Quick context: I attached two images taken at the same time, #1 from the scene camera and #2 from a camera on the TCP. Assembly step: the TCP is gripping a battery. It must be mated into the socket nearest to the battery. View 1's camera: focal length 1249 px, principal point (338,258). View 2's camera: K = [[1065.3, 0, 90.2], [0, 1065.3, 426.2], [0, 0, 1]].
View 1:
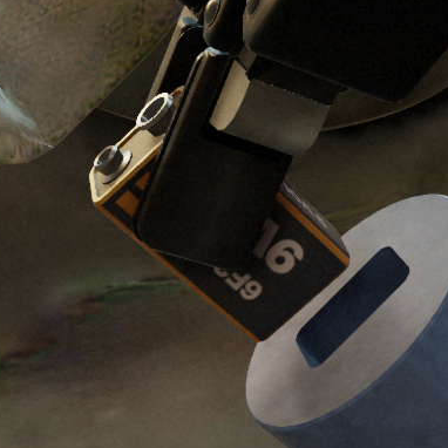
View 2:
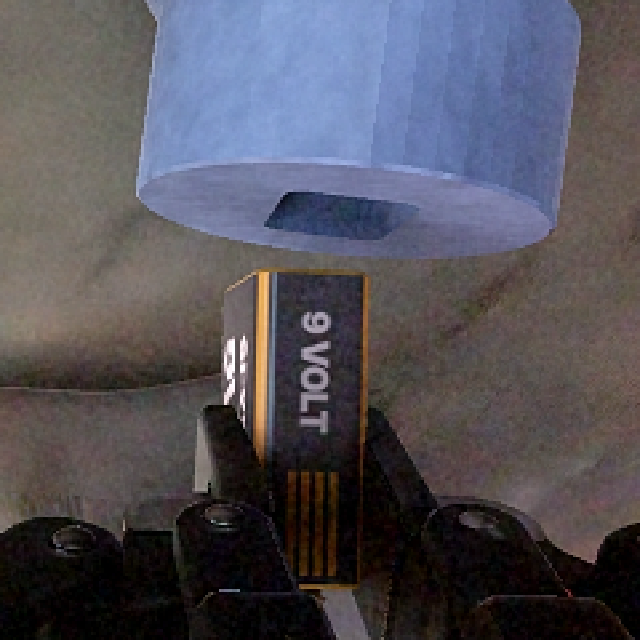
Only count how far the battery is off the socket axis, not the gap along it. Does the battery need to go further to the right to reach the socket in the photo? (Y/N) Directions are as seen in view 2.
Y
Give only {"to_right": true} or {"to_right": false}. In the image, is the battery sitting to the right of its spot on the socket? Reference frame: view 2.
{"to_right": false}
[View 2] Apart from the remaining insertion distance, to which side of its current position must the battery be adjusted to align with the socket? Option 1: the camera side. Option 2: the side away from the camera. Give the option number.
1
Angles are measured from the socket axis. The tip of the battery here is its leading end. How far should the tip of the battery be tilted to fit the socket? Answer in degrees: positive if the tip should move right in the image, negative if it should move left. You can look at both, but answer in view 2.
+6°
